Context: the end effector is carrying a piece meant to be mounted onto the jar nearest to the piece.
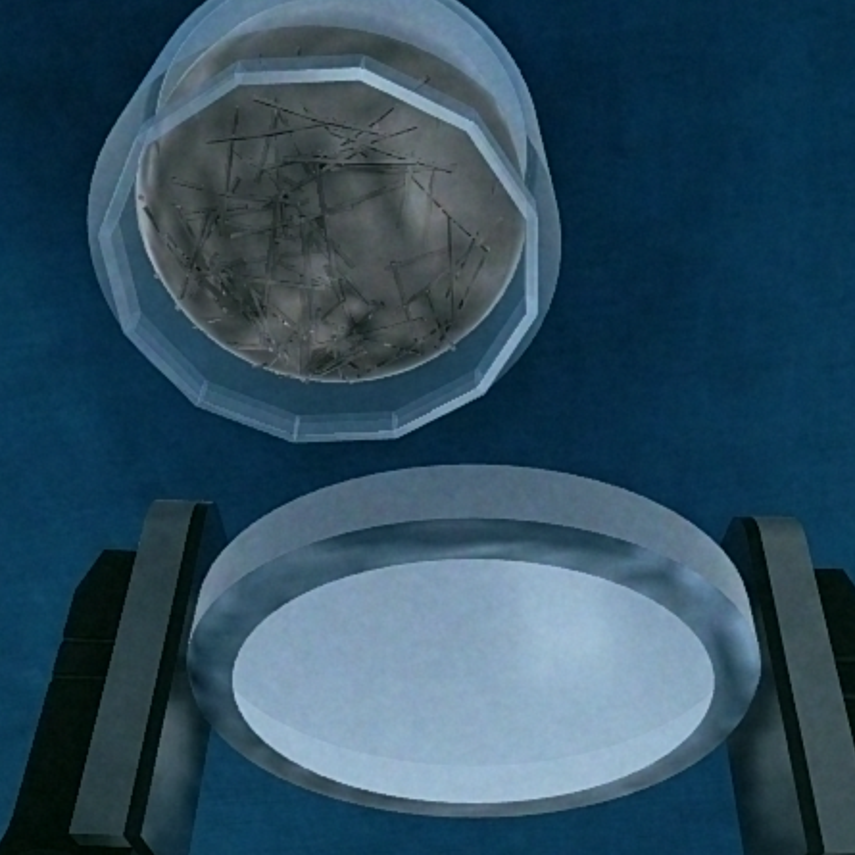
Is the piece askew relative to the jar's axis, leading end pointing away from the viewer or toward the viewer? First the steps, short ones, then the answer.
Leading end at [472, 641]
10 mm back along its center line: [472, 724]
If it were straight, that would be at [475, 716]
The difference has a component of 8.9 px away from the viewer
At about 5.91 px/mm, that's 8.9 / 5.91 = 1.5 mm
Its back end leans asin(1.5 / 10) = 9° that way, so its leading end points toward the viewer
So: toward
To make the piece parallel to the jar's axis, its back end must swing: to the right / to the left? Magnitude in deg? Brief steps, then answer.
Leading end at [472, 641]
10 mm back along its center line: [472, 724]
If it were straight, that would be at [475, 716]
The difference has a component of 1.7 px to the left
At about 9.41 px/mm, that's 1.7 / 9.41 = 0.2 mm
Its back end leans asin(0.2 / 10) = 1° that way, so its leading end points to the right
So: right, 1 degree
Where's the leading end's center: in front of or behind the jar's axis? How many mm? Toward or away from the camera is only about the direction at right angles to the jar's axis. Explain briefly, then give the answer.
Leading end at [472, 641], jar at [323, 276]
Gap along the axis ≈ 35.0 mm
Pushed straight on, it lands at [465, 441]
Its miss has a component of 157.7 px away from the viewer
Scale that way ≈ 6.11 px/mm
Offset = 157.7 / 6.11 = 25.8 mm
So: behind, 25.8 mm
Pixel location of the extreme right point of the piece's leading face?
[741, 653]
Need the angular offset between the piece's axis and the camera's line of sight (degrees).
59 degrees
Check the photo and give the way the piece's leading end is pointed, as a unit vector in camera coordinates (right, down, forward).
[0.01, -0.68, 0.73]
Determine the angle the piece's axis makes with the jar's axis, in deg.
9 degrees
